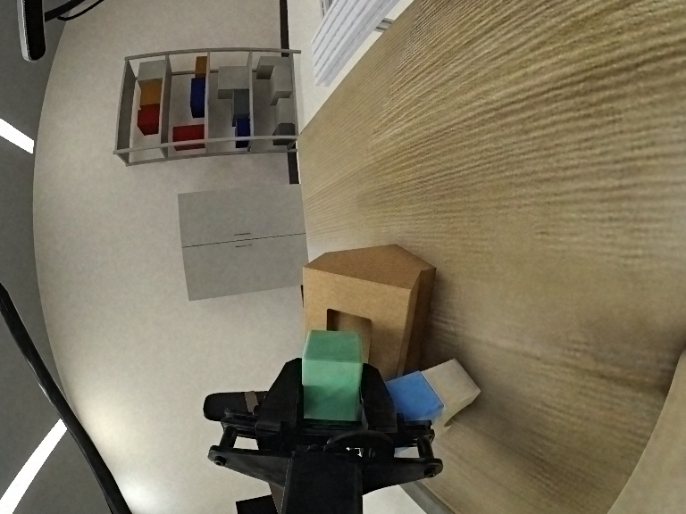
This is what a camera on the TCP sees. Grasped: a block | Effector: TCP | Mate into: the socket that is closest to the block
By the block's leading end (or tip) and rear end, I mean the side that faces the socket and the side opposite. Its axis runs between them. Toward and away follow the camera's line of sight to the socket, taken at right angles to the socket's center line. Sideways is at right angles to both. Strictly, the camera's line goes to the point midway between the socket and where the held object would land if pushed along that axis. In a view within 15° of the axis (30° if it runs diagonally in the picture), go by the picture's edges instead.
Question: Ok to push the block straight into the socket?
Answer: Not yet. Swing the block's rear end 18 degrees to the left and 14 degrees further from the camera, pivoting on its leading end. Then guide it straight in.

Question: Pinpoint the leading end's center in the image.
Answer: (332, 371)

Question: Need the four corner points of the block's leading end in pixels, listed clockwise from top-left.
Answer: (308, 328), (361, 331), (353, 406), (308, 403)

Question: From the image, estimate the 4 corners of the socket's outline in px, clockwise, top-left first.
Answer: (326, 307), (372, 319), (364, 389), (325, 377)

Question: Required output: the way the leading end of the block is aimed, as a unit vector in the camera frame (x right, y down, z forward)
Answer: [0.02, -0.28, 0.96]

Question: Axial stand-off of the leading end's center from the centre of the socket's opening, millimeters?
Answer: 21.6 mm

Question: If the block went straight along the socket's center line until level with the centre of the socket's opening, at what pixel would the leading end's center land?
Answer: (346, 351)
